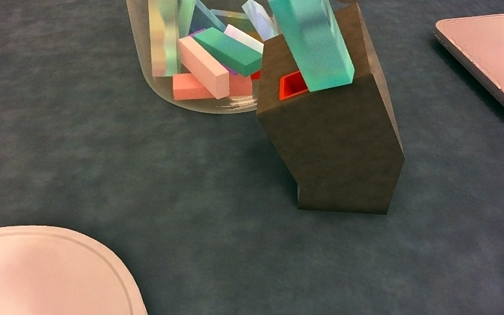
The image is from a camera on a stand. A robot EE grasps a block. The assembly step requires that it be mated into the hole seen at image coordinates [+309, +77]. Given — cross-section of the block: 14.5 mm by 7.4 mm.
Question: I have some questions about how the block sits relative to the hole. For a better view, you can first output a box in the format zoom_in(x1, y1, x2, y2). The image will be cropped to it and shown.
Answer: zoom_in(260, 0, 480, 220)
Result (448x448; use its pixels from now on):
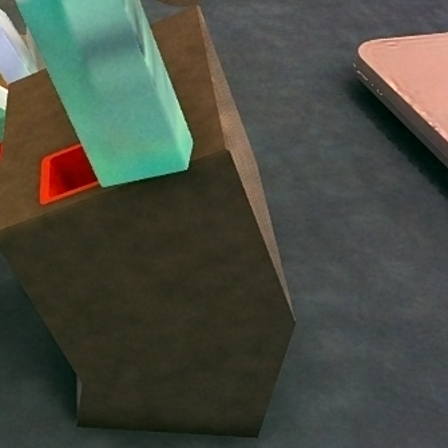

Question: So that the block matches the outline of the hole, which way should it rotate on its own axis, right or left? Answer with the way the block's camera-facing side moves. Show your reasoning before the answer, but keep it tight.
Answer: Across its leading end, its midline runs from (105, 175) to (191, 156)
Matched to the hole, that would run from (104, 180) to (191, 150)
So it's rolled about 12° left
Answer: Right

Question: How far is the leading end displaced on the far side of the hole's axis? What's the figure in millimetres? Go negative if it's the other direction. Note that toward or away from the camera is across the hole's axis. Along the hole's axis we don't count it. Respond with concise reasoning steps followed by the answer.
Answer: Leading end at (147, 166), hole at (100, 158)
Gap along the axis ≈ 2.9 mm
Pushed straight in, it lands at (153, 180)
Its miss has a component of 42.4 px closer to the camera
Scale that way ≈ 3.18 px/mm
Offset = 42.4 / 3.18 = 13.3 mm
Answer: -13.3

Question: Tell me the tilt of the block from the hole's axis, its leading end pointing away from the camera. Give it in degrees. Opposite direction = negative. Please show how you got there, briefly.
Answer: Leading end at (147, 166)
20 mm back along its center line: (102, 59)
If it were straight, that would be at (99, 61)
The difference has a component of 0.8 px farther from the camera
At about 3.0 px/mm, that's 0.8 / 3.0 = 0.3 mm
Its back end leans asin(0.3 / 20) = 1° that way, so its leading end points closer to the camera
Answer: -1

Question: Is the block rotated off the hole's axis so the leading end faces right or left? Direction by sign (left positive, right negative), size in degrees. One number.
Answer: 1

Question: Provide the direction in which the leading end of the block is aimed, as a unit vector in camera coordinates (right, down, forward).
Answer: [0.43, 0.69, 0.58]

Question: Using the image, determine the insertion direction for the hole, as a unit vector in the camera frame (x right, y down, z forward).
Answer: [0.45, 0.67, 0.58]

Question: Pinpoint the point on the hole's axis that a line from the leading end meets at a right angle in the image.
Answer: (94, 145)

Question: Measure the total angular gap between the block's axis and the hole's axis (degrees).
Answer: 2 degrees
